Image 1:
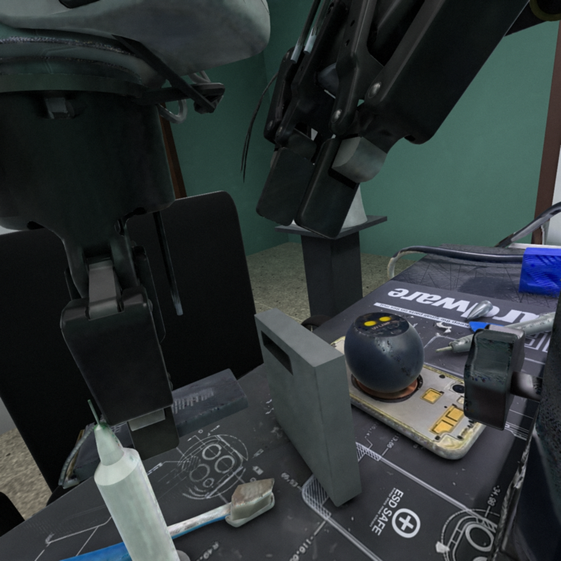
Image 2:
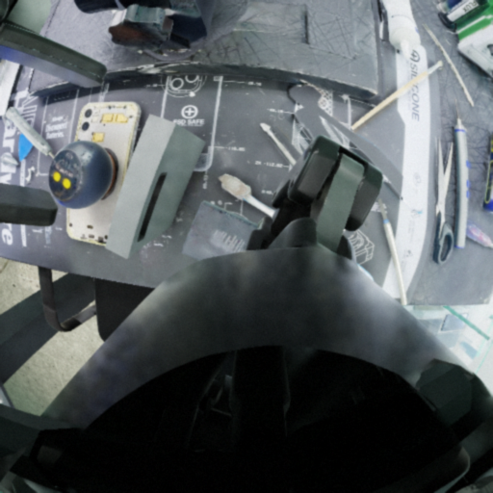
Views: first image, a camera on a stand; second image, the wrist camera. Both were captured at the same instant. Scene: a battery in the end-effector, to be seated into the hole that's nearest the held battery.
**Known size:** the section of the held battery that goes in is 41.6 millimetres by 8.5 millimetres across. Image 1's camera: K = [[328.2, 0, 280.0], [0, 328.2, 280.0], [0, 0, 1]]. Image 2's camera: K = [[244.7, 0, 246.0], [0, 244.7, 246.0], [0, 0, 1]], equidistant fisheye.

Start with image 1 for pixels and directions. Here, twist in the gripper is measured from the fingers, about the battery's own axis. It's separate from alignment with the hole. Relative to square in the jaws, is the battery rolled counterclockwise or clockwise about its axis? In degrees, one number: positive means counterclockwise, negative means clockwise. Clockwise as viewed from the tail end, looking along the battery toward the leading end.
+5

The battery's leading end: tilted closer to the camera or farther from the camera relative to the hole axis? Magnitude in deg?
0°

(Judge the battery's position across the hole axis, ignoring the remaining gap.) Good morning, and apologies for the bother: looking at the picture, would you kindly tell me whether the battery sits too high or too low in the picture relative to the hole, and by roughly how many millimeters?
Too low, by 12.4 mm

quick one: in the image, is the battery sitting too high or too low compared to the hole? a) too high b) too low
b

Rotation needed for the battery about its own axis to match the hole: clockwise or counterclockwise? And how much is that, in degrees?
clockwise, 2°

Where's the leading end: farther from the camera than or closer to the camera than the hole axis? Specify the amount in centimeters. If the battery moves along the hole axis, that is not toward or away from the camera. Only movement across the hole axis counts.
farther, 1.46 cm

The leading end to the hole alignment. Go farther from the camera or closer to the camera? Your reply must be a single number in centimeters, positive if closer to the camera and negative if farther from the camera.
+1.46
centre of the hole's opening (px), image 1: [275, 350]
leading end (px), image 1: [239, 385]
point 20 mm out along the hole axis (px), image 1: [246, 361]
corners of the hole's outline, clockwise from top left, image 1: [261, 330], [288, 356], [291, 373], [264, 345]
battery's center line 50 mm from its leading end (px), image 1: [161, 417]
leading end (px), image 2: [190, 226]
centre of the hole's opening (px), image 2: [151, 207]
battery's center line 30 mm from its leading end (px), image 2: [229, 243]
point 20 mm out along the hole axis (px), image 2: [177, 220]
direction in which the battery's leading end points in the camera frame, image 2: [-0.91, -0.41, -0.12]
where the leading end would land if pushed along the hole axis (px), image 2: [158, 211]
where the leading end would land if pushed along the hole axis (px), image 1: [276, 370]

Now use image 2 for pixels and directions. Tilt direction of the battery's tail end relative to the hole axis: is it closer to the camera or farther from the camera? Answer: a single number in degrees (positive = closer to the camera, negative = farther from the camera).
-1
